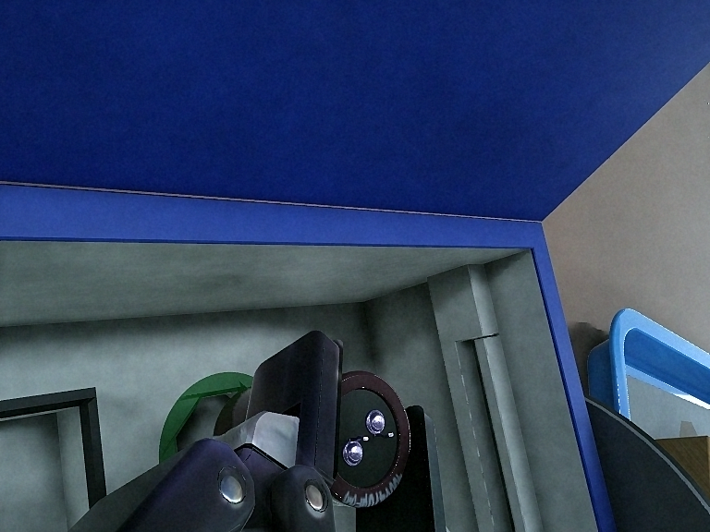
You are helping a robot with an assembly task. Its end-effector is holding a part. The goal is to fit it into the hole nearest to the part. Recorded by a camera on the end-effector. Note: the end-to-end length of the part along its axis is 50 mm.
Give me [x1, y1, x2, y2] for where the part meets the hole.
[100, 202, 430, 532]
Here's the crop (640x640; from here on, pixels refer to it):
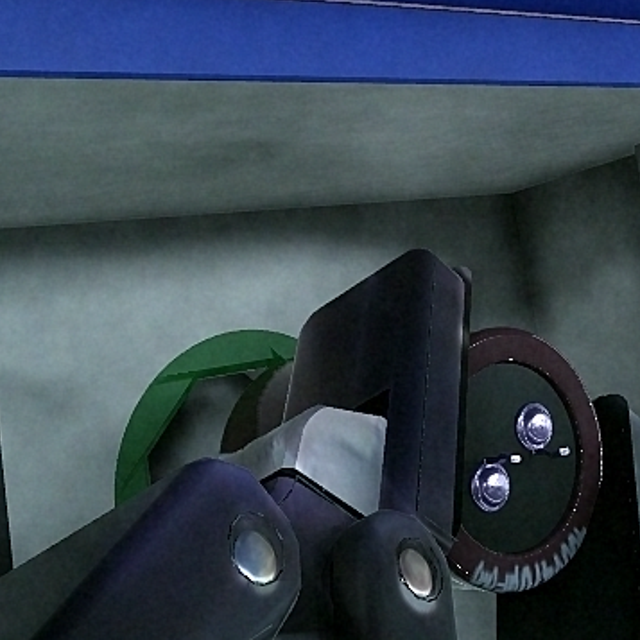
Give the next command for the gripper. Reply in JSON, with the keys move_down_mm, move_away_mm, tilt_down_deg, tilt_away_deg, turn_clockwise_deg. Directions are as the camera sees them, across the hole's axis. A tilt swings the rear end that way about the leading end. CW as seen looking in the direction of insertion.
{"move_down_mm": 2.0, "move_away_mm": -4.9, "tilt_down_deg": -2, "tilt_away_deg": 1, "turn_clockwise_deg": 0}
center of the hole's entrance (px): (256, 479)
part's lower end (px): (308, 460)
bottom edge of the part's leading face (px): (310, 570)
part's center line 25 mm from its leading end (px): (409, 458)
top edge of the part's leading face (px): (305, 355)
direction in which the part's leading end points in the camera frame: [-0.65, 0.22, 0.73]
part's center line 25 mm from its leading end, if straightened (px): (411, 451)
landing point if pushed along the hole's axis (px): (284, 462)
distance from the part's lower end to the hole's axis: 0.0052 m
